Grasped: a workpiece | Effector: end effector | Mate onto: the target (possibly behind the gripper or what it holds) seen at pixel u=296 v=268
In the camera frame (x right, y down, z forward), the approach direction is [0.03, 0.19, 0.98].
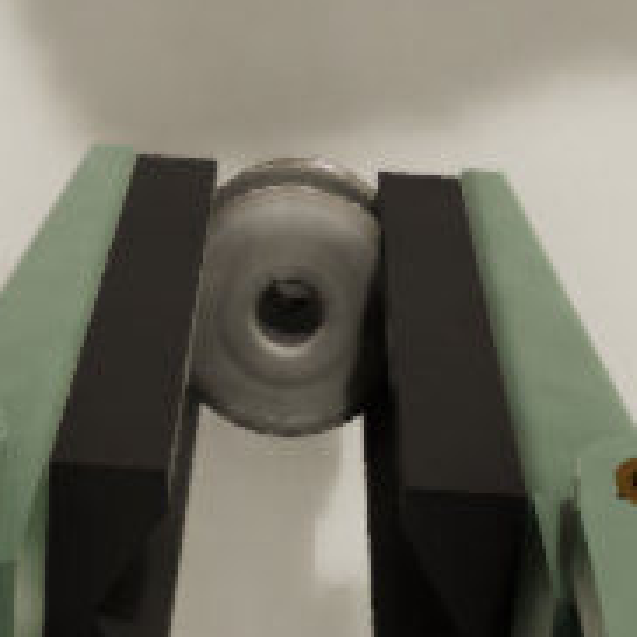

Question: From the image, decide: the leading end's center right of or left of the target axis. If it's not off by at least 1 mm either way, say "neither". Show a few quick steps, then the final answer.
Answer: Leading end at (289, 278), target at (296, 268)
Gap along the axis ≈ 8.7 mm
Pushed straight on, it lands at (291, 274)
Its miss has a component of 4.8 px left
Scale that way ≈ 10.04 px/mm
Offset = 4.8 / 10.04 = 0.5 mm
Answer: neither
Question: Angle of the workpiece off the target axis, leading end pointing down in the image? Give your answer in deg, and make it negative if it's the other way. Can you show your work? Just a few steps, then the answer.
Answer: Leading end at (289, 278)
10 mm back along its center line: (289, 308)
If it were straight, that would be at (287, 284)
The difference has a component of 24.2 px down in the image
At about 11.71 px/mm, that's 24.2 / 11.71 = 2.1 mm
Its tail end leans asin(2.1 / 10) = 12° that way, so its leading end points up in the image
Answer: -12
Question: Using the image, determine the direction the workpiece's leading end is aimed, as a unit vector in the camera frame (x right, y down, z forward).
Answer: [0.01, -0.02, 1.00]
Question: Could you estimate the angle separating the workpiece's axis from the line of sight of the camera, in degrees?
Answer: 15°
